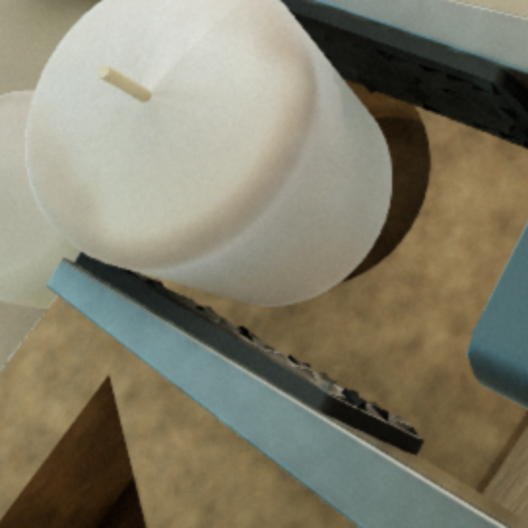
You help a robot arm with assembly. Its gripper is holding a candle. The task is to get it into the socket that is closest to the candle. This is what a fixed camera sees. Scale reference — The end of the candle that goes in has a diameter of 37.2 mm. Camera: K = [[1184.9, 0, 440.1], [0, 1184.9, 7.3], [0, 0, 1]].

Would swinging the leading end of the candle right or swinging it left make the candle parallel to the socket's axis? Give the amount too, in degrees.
0°

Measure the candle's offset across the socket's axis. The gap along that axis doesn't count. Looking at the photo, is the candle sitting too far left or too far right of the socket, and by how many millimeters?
Too far right, 3.4 mm

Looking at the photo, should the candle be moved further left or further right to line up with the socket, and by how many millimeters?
Further left, 3.4 mm

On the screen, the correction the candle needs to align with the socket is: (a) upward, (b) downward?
(a) upward

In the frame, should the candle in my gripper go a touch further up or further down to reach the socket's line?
up

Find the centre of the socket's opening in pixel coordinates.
(321, 171)

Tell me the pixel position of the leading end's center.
(289, 193)

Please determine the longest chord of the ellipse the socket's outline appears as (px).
232

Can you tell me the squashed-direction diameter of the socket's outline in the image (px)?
202

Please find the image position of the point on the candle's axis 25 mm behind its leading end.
(211, 140)

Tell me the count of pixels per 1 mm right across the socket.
5.6

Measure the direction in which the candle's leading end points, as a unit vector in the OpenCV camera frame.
[0.29, 0.41, 0.86]

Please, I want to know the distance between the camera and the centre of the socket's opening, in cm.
20.0 cm

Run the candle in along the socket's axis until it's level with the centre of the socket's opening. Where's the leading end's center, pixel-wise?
(338, 224)

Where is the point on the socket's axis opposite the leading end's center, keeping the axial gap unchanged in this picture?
(271, 136)
